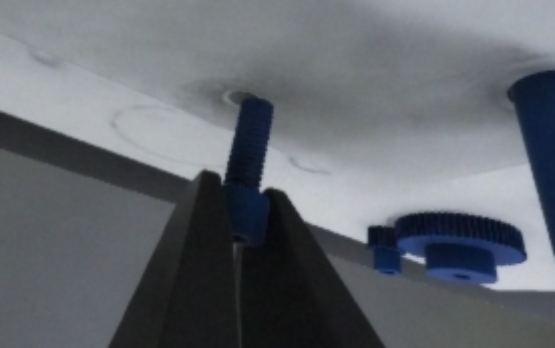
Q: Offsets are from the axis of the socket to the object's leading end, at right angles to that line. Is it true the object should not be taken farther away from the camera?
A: No
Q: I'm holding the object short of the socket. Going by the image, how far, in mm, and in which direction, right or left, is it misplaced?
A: 3.9 mm, right
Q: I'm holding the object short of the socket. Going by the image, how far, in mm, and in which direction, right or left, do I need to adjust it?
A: 3.9 mm, left
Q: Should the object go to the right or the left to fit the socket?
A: It should go to the left.
